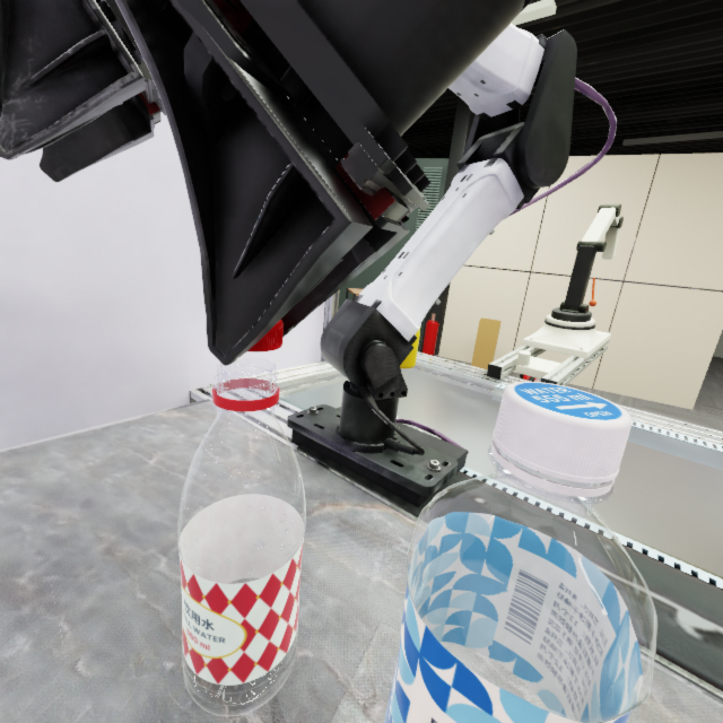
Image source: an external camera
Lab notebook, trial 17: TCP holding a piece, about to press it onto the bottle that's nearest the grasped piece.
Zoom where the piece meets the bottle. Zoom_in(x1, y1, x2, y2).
zoom_in(180, 320, 300, 440)
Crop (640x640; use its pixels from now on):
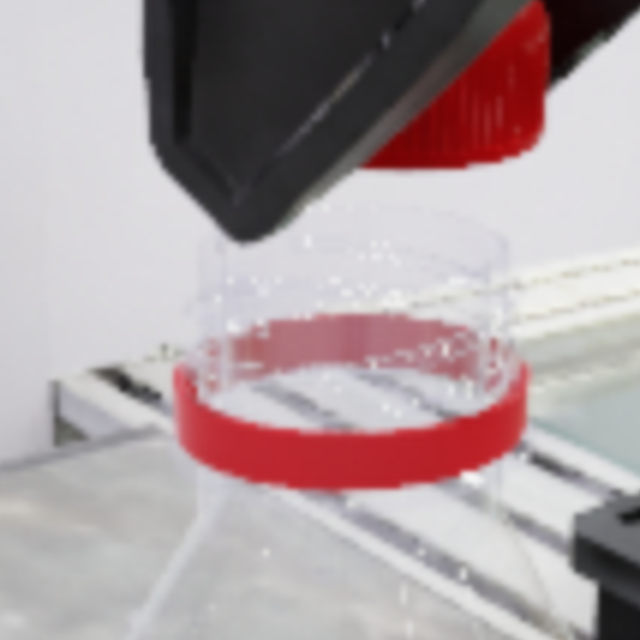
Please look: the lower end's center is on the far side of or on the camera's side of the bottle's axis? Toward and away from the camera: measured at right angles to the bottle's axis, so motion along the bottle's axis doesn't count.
Far side
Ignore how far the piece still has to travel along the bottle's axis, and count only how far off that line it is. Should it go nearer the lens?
Yes
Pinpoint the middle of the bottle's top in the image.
(358, 244)
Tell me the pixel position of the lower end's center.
(371, 117)
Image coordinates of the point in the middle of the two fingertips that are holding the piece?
(282, 50)
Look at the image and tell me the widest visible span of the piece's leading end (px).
355
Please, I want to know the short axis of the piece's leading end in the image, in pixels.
101
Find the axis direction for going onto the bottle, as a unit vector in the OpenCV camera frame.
[-0.10, 0.96, 0.27]
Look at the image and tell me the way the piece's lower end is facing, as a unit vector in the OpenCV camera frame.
[-0.15, 0.94, 0.31]
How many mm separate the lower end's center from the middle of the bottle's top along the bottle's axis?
8.4 mm
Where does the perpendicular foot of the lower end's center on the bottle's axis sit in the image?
(359, 142)
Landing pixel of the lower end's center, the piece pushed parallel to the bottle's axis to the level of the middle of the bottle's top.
(370, 213)
